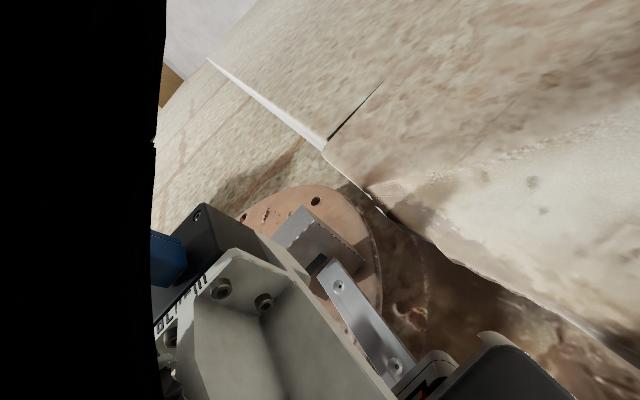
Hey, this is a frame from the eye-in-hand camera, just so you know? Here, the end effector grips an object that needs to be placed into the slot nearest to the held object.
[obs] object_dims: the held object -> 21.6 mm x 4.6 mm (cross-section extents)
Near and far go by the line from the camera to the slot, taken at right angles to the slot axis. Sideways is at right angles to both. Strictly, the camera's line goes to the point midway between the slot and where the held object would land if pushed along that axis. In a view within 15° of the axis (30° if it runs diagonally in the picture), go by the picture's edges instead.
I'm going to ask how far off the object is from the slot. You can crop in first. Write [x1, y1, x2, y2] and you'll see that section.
[260, 220, 400, 360]
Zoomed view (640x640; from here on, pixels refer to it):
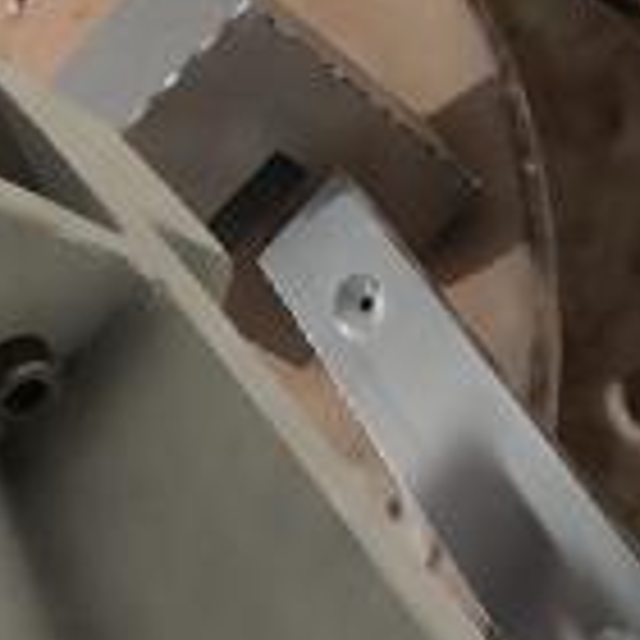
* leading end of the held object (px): (304, 217)
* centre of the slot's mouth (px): (241, 214)
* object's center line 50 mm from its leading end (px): (467, 447)
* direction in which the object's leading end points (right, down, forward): [-0.45, -0.48, 0.75]
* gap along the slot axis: 6.7 mm
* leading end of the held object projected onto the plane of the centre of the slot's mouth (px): (288, 193)
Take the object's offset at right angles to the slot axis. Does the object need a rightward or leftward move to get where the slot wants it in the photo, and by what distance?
Leftward, 9.0 mm
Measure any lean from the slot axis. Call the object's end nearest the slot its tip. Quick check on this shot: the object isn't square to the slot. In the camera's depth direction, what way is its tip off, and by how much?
Toward the camera, 3°
